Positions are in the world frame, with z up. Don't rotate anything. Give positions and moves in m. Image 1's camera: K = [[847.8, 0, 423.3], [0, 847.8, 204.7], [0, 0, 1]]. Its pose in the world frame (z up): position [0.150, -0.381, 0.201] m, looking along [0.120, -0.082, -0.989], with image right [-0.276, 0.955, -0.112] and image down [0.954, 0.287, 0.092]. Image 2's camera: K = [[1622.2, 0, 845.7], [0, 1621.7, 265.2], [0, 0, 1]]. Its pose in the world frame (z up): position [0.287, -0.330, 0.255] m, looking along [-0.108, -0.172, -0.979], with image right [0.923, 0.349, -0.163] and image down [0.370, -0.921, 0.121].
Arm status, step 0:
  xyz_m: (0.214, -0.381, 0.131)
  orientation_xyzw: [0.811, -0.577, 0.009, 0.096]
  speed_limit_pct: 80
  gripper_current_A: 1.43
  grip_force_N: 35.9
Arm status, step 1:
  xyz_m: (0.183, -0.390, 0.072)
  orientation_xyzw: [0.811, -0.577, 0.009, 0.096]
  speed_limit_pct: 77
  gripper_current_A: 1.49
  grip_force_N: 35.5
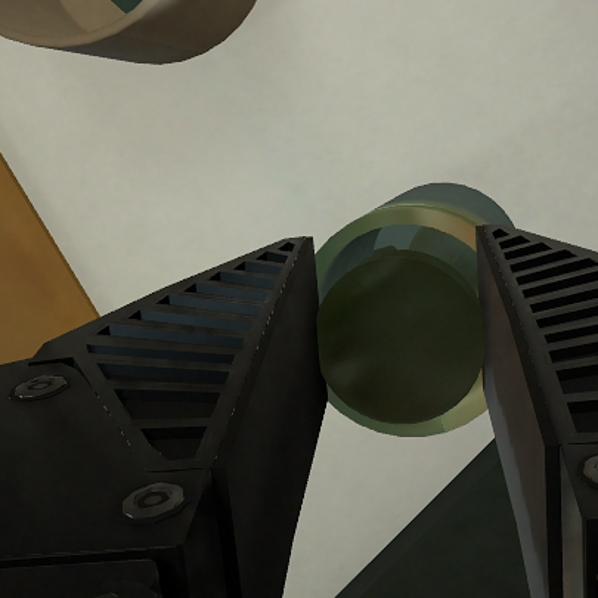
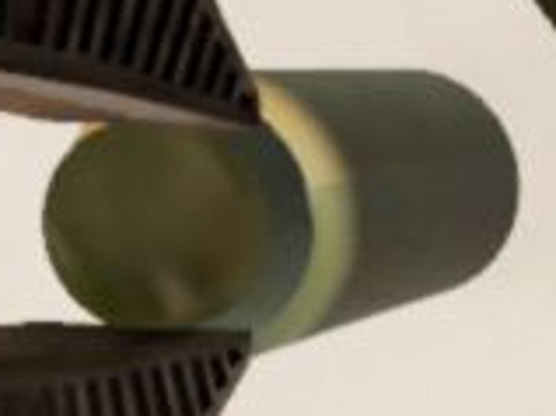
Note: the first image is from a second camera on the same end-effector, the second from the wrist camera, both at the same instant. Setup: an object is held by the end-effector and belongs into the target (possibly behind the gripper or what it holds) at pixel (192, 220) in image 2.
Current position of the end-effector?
(0.183, -0.390, 0.072)
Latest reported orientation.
[0.811, -0.577, 0.009, 0.096]
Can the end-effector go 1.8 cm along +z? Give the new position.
(0.183, -0.390, 0.090)
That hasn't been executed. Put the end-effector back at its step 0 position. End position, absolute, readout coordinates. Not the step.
(0.214, -0.381, 0.131)
